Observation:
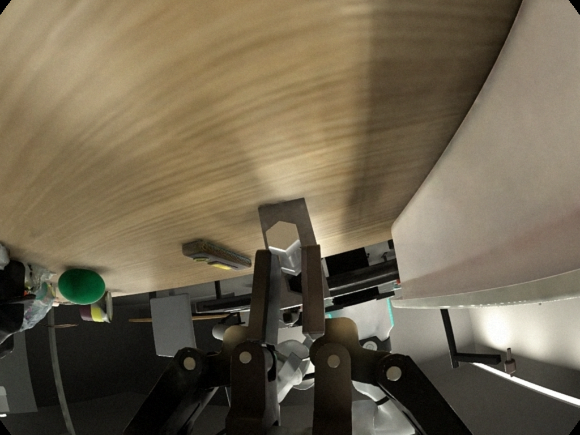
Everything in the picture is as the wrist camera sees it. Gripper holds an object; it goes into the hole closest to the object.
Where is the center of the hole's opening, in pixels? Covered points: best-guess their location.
(299, 281)
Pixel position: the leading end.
(293, 263)
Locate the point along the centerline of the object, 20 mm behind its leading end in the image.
(286, 247)
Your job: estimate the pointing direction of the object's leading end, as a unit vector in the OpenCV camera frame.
[0.15, 0.49, 0.86]
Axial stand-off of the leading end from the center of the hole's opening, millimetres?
Can't tell exactly from nearly end-on: probably 32 to 48 mm. A side view would help.
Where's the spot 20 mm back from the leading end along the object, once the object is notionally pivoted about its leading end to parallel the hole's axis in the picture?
(292, 254)
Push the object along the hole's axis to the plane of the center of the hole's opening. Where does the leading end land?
(295, 273)
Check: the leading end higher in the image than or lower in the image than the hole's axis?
Higher
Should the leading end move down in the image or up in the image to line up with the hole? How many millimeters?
Down, 5 mm
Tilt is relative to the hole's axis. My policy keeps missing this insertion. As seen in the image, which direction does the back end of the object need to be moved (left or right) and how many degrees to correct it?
Right, 6 degrees
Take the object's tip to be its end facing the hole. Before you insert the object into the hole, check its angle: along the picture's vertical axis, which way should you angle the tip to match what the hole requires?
Up
